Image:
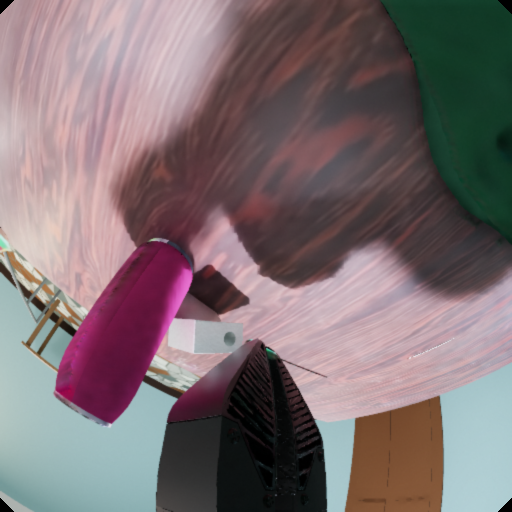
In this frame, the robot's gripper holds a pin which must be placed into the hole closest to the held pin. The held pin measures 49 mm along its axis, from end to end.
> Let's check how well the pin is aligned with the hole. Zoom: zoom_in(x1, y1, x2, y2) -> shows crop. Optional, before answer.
zoom_in(180, 280, 310, 410)
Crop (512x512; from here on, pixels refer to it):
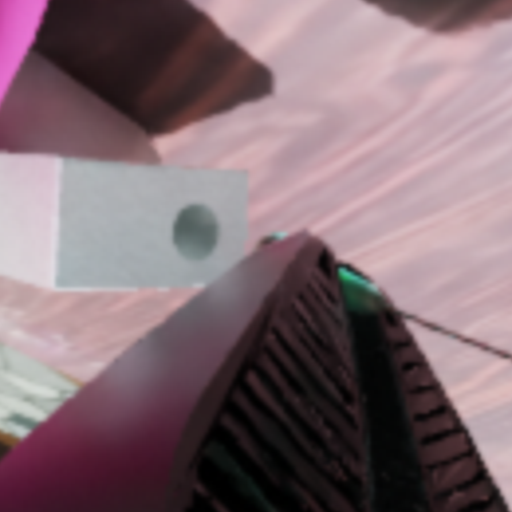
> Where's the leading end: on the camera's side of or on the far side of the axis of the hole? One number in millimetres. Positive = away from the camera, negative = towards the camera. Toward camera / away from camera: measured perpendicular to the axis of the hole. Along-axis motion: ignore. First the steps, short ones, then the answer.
Leading end at [272, 256], hole at [196, 232]
Gap along the axis ≈ 22.8 mm
Pushed straight in, it lands at [167, 243]
Its miss has a component of 27.0 px towards the camera
Scale that way ≈ 5.4 px/mm
Offset = 27.0 / 5.4 = 5.0 mm
Final answer: -5.0
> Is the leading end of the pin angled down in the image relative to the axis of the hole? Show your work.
Leading end at [272, 256]
30 mm back along its center line: [434, 327]
If it were straight, that would be at [460, 274]
The difference has a component of 54.0 px down in the image
At about 9.22 px/mm, that's 54.0 / 9.22 = 5.9 mm
Its back end leans asin(5.9 / 30) = 11° that way, so its leading end points up in the image
Final answer: No
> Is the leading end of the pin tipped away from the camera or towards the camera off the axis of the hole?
Away
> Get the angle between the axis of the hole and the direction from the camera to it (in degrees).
38°
